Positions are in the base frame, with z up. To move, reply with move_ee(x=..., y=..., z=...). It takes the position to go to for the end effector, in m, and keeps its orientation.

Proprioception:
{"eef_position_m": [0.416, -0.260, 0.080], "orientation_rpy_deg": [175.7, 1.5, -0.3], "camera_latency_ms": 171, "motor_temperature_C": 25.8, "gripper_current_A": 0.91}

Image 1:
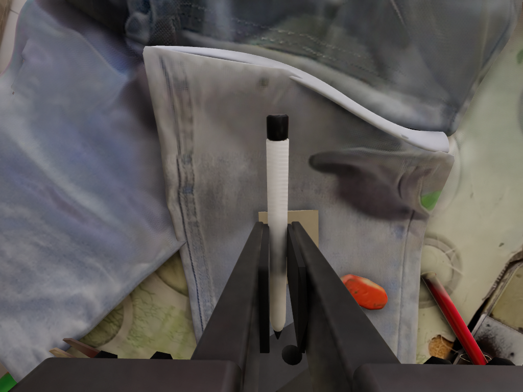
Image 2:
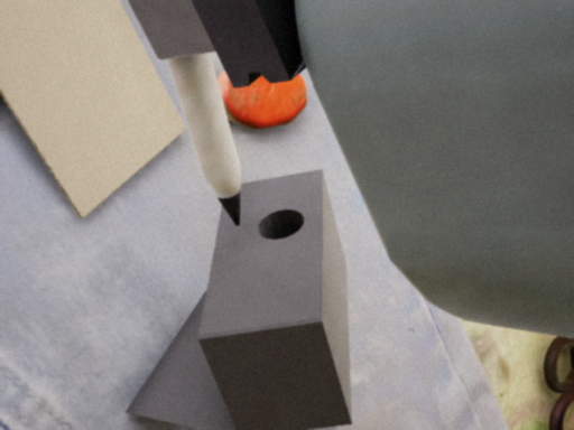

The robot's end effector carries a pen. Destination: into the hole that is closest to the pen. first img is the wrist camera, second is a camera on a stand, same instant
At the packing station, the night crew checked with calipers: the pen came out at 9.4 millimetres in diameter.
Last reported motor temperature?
25.8 C
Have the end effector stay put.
move_ee(x=0.416, y=-0.260, z=0.080)
